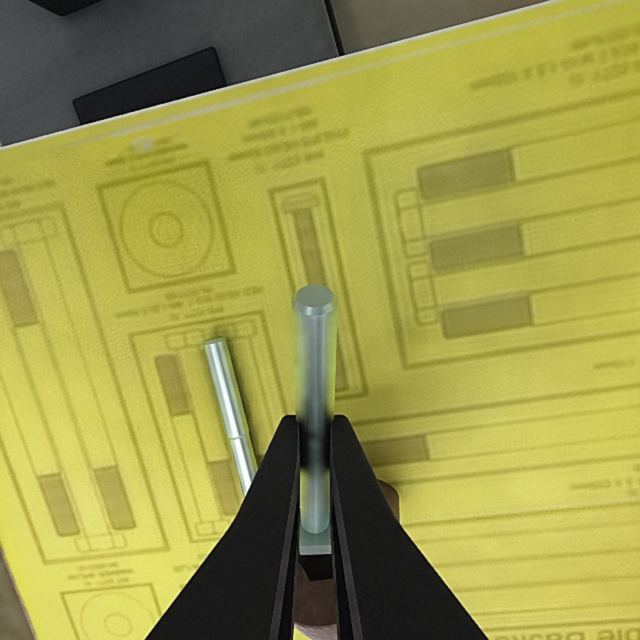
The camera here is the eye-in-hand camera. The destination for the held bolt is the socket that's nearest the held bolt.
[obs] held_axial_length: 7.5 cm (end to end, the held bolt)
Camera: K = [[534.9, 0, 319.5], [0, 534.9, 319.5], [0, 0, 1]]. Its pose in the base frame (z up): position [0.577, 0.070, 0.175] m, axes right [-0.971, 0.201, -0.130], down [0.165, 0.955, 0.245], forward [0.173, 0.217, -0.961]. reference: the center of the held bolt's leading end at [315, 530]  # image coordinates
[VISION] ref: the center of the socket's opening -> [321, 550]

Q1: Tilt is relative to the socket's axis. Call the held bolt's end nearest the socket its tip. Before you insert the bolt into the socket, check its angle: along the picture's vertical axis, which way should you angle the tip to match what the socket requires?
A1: Up
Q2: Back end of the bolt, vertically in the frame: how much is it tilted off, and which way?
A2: 8°, up
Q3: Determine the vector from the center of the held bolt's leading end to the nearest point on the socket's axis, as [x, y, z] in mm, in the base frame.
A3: [-0.2, 1.6, 2.3]
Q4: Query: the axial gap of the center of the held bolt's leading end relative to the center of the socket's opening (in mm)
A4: 6
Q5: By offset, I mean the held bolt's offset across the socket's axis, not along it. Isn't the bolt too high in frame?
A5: Yes
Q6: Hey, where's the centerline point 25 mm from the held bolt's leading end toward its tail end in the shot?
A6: [315, 474]
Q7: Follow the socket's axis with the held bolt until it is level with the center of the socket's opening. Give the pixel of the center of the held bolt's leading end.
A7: [320, 538]
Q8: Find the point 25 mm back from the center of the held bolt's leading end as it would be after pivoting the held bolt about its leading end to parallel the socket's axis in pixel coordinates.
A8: [287, 489]
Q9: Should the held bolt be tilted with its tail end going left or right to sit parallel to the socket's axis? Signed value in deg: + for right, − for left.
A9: -14
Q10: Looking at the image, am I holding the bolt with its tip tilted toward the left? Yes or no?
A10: Yes
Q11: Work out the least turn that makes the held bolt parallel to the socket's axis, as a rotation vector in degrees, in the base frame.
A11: [-8, 8, 12]
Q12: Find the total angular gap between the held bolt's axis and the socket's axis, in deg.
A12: 16
